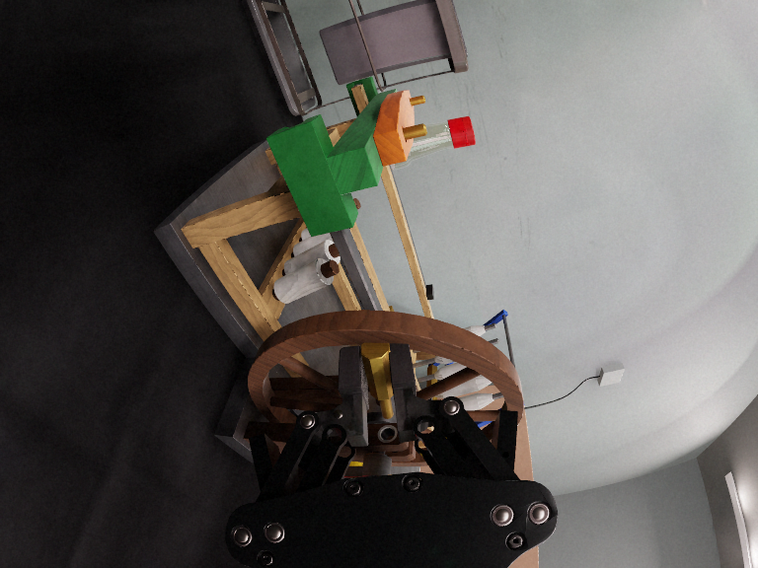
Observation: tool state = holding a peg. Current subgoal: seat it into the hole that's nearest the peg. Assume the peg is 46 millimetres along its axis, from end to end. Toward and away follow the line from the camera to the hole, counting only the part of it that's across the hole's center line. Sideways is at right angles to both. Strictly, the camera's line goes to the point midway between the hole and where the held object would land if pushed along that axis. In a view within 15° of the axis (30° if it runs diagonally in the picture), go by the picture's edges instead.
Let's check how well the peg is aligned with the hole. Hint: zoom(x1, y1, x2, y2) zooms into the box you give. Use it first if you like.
zoom(330, 370, 430, 470)
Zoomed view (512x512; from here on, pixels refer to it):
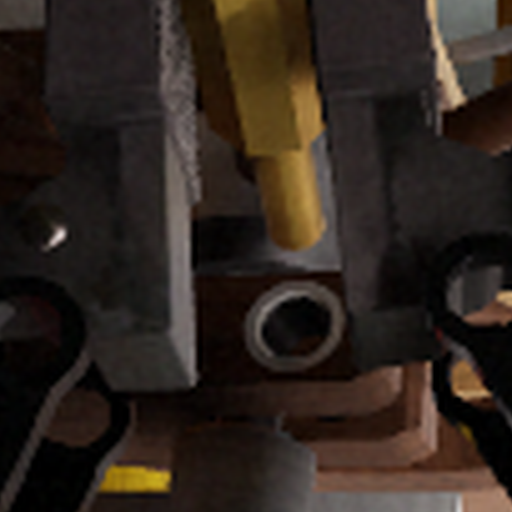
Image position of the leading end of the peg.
[296, 231]
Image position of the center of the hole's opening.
[294, 326]
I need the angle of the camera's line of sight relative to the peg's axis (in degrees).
31
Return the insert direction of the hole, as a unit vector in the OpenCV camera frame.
[0.32, 0.74, 0.59]
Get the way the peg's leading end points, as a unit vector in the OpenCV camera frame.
[0.12, 0.79, 0.60]
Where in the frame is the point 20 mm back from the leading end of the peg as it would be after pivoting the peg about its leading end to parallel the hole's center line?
[220, 113]
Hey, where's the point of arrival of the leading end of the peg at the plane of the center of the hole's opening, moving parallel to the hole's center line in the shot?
[309, 250]
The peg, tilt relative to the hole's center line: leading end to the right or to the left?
Left
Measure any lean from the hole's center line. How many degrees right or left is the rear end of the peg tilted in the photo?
11° right.
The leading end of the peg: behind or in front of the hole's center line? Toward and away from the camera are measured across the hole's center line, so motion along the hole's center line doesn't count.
Behind
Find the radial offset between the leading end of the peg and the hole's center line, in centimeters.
0.76
